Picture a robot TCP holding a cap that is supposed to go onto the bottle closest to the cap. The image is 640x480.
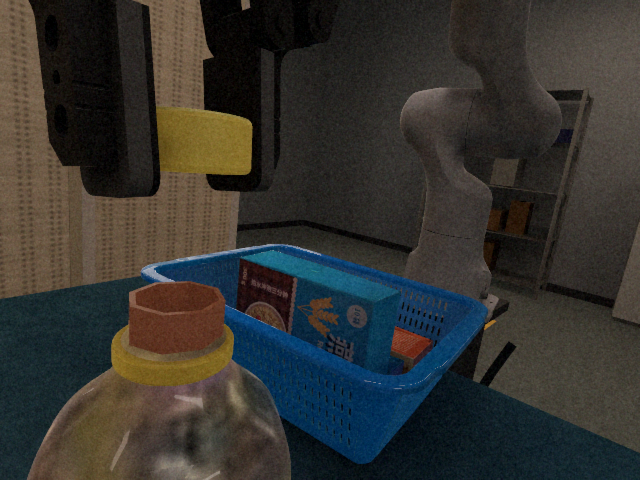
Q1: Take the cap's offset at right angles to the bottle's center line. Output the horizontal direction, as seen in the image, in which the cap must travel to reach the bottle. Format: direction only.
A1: left
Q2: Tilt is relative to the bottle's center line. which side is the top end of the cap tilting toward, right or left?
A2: left
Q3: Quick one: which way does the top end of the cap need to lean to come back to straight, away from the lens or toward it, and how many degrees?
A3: Toward the lens, 2°
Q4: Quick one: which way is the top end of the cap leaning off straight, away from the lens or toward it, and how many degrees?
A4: Away from the lens, 2°
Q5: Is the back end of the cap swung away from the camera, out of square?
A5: Yes
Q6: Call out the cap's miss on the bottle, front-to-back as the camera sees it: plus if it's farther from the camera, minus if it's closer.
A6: +4.9 mm
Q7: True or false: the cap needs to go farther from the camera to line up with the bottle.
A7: False
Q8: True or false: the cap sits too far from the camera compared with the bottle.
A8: True
